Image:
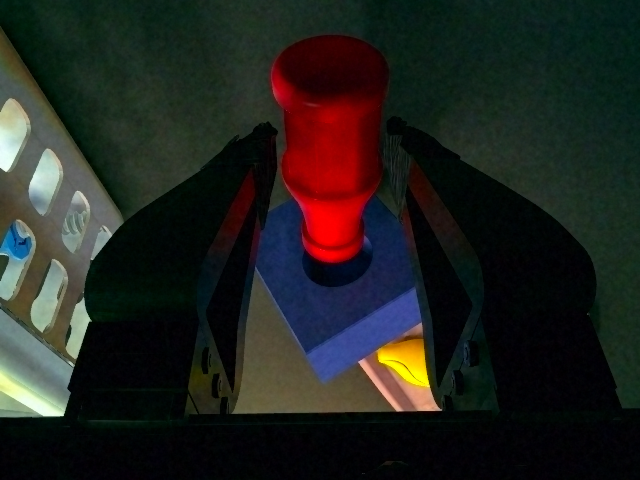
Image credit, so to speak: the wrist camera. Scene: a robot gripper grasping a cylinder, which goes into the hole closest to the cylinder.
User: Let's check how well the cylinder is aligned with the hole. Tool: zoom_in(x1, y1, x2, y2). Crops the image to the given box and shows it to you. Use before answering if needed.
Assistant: zoom_in(140, 10, 490, 360)
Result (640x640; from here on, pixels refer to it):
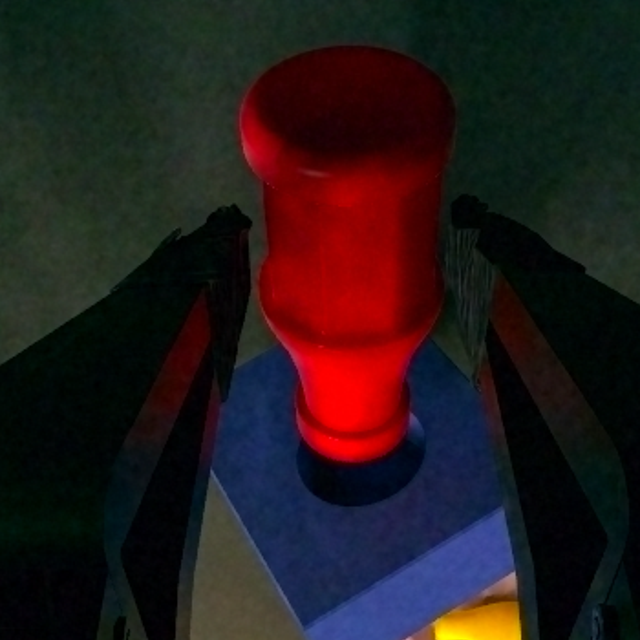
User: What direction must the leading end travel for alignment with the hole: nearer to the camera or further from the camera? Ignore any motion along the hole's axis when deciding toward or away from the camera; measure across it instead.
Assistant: Nearer
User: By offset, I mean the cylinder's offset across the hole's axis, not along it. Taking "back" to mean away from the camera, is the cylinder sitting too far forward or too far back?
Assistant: too far back
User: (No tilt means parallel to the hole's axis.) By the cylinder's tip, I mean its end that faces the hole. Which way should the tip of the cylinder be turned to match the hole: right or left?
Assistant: Right
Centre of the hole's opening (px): (360, 450)
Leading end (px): (353, 419)
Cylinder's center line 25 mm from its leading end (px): (352, 336)
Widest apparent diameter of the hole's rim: 132 px
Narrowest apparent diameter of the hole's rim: 104 px
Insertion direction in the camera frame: [0.23, 0.60, 0.77]
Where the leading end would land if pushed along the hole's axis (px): (362, 444)
